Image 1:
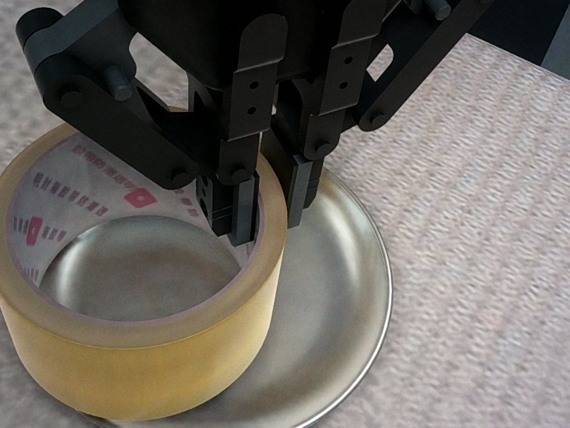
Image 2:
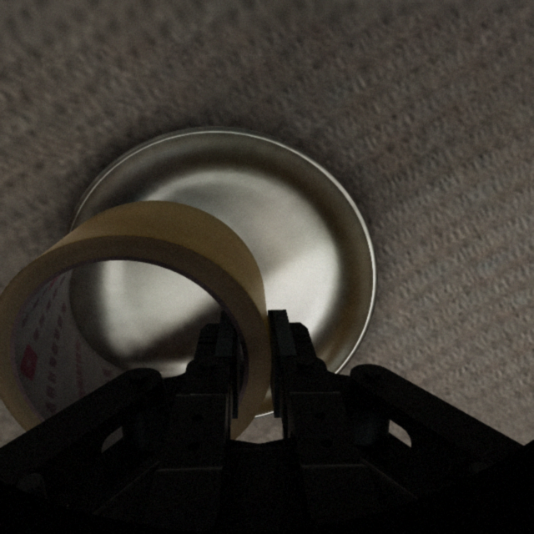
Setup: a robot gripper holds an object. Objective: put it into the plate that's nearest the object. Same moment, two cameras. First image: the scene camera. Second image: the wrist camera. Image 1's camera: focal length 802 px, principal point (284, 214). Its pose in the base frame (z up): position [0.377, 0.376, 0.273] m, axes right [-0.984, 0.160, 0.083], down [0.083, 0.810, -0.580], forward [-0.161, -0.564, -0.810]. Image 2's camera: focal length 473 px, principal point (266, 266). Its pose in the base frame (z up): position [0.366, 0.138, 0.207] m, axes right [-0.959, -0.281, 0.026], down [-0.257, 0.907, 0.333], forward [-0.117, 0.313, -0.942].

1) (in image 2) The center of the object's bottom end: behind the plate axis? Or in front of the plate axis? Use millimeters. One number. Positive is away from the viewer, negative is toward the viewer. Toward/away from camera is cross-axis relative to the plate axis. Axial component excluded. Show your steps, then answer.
Image 2: leading end at (158, 302), plate at (220, 291)
Image 1: leading end at (144, 298), plate at (210, 270)
Let g be the gap along the axis, d the offset away from image 2's camera, and s the offset to the right in image 2
s ≈ -24.2 mm
In image 2 it looks 9.4 mm out along the axis: 0.39 g + 0.91 d + 0.14 s = 9.4
In image 1 it looks -10.3 mm out along the axis: 0.52 g - 0.85 d + 0.05 s = -10.3
Solving: g = 3.2 mm, d = 12.7 mm
Final answer: +12.7

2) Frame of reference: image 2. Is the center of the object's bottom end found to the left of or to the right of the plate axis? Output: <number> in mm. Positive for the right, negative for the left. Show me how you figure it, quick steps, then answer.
Leading end at (158, 302), plate at (220, 291)
Gap along the axis ≈ 3.2 mm
Pushed straight in, it lands at (159, 299)
Its miss has a component of 55.5 px to the left
Scale that way ≈ 2.29 px/mm
Offset = 55.5 / 2.29 = 24.2 mm
Final answer: -24.2

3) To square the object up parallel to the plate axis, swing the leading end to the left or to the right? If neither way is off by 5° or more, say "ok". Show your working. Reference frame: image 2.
Leading end at (158, 302)
50 mm back along its center line: (132, 362)
If it were straight, that would be at (129, 363)
The difference has a component of 2.9 px to the right
At about 3.04 px/mm, that's 2.9 / 3.04 = 1.0 mm
Its tail end leans asin(1.0 / 50) = 1° that way, so its leading end points to the left
Final answer: ok
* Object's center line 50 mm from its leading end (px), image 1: (138, 216)
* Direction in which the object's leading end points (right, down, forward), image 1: [-0.10, 0.59, 0.80]
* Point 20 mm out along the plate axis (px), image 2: (217, 310)
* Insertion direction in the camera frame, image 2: [-0.03, -0.33, 0.94]
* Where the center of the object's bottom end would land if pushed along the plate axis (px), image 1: (144, 302)
